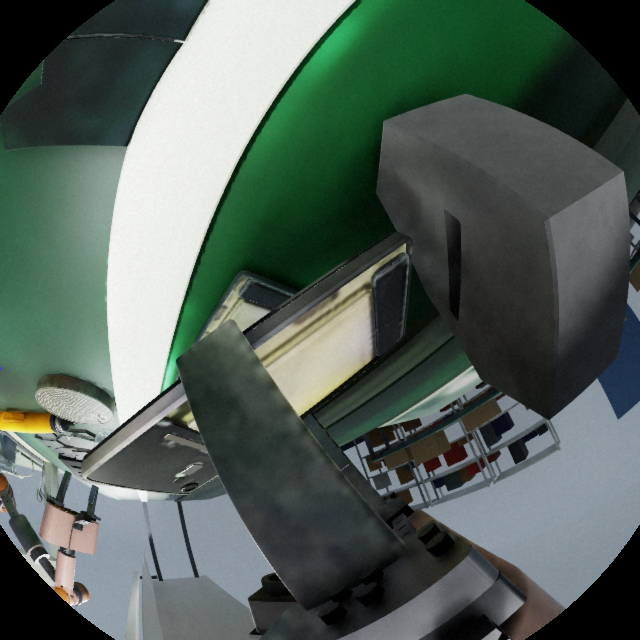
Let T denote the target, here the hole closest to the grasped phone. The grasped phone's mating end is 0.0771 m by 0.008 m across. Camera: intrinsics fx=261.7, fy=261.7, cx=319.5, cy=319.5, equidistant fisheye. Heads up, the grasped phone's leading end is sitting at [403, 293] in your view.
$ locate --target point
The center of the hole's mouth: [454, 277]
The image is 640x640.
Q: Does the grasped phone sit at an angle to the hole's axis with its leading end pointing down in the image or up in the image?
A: up
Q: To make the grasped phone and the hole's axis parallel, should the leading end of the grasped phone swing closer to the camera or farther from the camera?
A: closer
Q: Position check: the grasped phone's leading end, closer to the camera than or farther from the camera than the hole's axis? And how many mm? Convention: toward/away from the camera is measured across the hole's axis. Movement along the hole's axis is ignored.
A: farther, 5.3 mm
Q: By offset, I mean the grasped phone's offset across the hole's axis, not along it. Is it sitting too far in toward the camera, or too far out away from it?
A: Too far out away from it
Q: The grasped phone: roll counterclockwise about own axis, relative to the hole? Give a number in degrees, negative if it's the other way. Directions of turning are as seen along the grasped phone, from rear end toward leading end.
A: -1
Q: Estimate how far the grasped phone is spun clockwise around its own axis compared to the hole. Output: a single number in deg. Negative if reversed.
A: 1
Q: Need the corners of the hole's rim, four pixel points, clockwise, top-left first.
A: [443, 207], [460, 222], [458, 322], [449, 309]
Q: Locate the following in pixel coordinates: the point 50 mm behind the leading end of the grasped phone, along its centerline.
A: [323, 356]
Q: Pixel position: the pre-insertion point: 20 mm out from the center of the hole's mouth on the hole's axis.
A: [420, 296]
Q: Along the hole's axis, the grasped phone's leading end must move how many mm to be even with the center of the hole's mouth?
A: 25.4 mm
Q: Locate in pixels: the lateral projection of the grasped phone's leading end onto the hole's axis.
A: [410, 302]
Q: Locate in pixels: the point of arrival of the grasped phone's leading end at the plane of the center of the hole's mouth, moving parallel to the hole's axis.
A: [446, 269]
